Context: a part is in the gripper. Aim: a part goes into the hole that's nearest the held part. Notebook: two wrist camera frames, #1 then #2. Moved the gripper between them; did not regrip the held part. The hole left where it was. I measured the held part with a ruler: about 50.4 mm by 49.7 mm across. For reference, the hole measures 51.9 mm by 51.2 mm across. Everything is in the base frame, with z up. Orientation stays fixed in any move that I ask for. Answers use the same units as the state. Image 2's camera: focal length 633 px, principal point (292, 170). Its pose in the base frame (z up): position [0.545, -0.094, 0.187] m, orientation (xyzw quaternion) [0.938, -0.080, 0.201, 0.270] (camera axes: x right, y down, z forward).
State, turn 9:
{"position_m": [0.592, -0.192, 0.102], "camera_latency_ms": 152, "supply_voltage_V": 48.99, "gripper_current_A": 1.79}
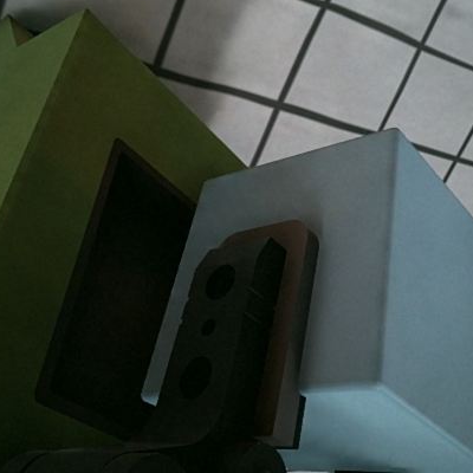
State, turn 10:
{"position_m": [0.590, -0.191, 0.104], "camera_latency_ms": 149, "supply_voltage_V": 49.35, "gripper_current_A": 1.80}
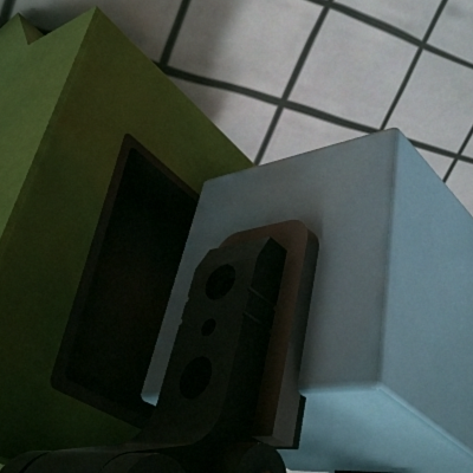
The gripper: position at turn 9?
[0.592, -0.192, 0.102]

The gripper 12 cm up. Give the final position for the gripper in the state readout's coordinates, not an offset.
[0.590, -0.191, 0.224]
